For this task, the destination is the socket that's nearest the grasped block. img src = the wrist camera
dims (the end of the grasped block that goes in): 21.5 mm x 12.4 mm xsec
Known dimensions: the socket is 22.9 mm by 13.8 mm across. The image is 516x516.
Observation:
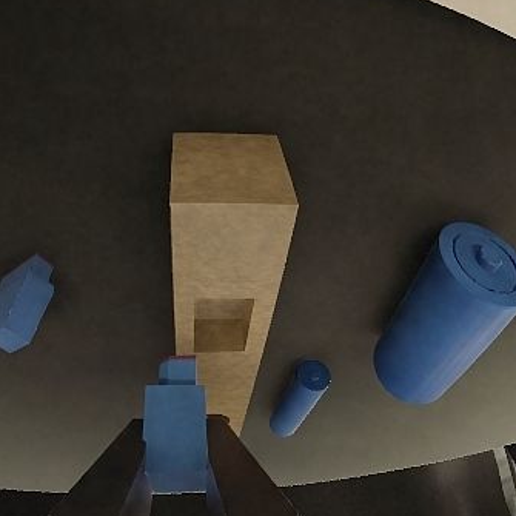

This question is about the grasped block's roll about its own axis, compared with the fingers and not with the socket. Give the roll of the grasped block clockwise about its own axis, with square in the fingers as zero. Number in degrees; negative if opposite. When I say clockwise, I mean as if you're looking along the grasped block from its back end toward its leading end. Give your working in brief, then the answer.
Across its leading end, its midline runs from [162, 372] to [197, 371]
Square in the fingers, that would run from [162, 372] to [197, 372]
So it's rolled about 2° counterclockwise
=> -2
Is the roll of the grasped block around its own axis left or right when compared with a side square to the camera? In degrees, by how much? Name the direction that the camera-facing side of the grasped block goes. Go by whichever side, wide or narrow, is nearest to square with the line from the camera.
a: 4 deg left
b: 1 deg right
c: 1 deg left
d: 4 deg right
a
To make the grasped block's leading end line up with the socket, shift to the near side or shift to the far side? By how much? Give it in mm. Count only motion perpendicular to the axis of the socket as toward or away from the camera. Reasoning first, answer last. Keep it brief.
Leading end at [179, 372], socket at [221, 327]
Gap along the axis ≈ 10.9 mm
Pushed straight in, it lands at [180, 334]
Its miss has a component of 6.0 px to the far side
Scale that way ≈ 2.29 px/mm
Offset = 6.0 / 2.29 = 2.6 mm
=> near side, 2.6 mm
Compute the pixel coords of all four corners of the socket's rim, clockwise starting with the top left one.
[194, 298], [255, 298], [244, 351], [193, 352]
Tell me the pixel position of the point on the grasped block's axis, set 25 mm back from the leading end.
[178, 475]
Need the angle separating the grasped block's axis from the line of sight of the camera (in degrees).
63 deg
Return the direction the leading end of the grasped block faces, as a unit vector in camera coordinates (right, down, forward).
[-0.01, -0.81, 0.58]
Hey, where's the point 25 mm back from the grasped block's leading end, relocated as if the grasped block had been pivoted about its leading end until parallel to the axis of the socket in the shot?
[179, 473]
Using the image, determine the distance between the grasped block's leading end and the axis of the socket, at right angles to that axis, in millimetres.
10.8 mm
